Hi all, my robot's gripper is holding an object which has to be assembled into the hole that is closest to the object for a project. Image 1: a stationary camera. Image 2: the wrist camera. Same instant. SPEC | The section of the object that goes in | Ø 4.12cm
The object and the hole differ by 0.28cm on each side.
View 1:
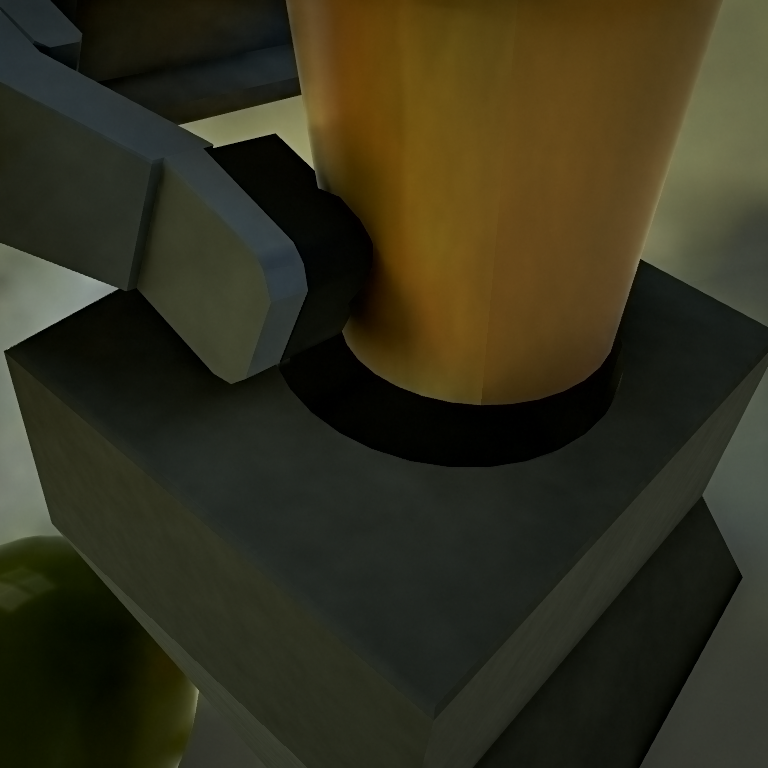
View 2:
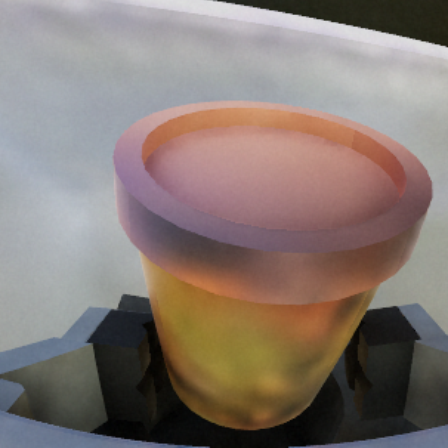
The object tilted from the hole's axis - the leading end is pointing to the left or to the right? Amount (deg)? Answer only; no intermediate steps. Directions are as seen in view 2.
0.7 degrees right
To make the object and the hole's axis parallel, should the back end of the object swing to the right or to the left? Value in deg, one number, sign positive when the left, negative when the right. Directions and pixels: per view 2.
-0.7
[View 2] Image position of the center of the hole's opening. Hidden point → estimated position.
x=241, y=393
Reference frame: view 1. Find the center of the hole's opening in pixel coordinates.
x=447, y=330
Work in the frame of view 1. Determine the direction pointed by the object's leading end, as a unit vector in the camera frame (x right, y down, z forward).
[0.00, 0.77, 0.63]
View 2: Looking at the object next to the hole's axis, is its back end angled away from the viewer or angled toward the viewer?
toward
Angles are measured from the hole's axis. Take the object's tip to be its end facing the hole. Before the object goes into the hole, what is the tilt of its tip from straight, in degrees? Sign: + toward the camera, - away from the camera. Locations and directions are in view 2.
-7.4°
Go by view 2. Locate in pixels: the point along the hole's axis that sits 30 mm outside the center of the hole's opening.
x=258, y=295
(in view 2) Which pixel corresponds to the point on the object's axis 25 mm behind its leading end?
x=256, y=290
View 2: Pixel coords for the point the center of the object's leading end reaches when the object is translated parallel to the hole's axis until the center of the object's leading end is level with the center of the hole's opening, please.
x=242, y=380
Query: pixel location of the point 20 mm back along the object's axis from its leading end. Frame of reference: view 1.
x=487, y=172
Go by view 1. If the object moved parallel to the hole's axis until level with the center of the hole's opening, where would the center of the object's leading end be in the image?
x=470, y=347
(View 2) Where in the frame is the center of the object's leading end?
x=245, y=365
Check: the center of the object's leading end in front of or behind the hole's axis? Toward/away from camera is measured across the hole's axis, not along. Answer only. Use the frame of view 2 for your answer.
behind
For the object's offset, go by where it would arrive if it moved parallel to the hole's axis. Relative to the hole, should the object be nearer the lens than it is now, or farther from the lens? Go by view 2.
Nearer
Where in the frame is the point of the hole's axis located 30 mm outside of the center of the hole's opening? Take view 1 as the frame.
x=481, y=130
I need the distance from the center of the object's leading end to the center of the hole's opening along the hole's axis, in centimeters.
0.5
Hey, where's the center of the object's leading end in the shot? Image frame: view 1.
x=476, y=316
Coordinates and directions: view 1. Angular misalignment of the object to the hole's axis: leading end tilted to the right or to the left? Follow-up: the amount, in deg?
5.3 degrees right
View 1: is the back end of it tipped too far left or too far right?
left
